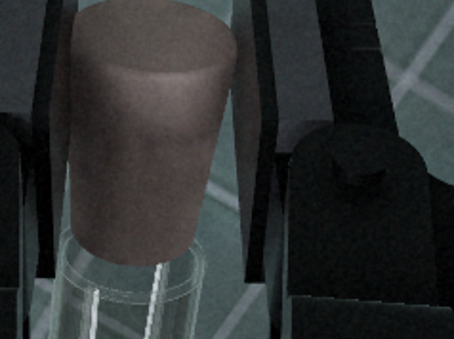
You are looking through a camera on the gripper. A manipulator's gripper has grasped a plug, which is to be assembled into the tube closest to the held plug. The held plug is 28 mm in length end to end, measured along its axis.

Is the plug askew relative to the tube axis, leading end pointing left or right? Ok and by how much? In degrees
right, 1 deg
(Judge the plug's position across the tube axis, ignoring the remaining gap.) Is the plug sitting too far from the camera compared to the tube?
No
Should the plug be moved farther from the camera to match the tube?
Yes
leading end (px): [132, 231]
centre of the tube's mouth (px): [131, 252]
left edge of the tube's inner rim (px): [65, 244]
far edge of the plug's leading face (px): [136, 196]
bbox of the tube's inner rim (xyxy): [64, 217, 196, 290]
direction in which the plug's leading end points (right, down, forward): [-0.11, 0.82, 0.57]
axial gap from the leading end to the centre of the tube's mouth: 4.3 mm
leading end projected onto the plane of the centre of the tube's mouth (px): [128, 259]
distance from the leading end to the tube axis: 1.7 mm
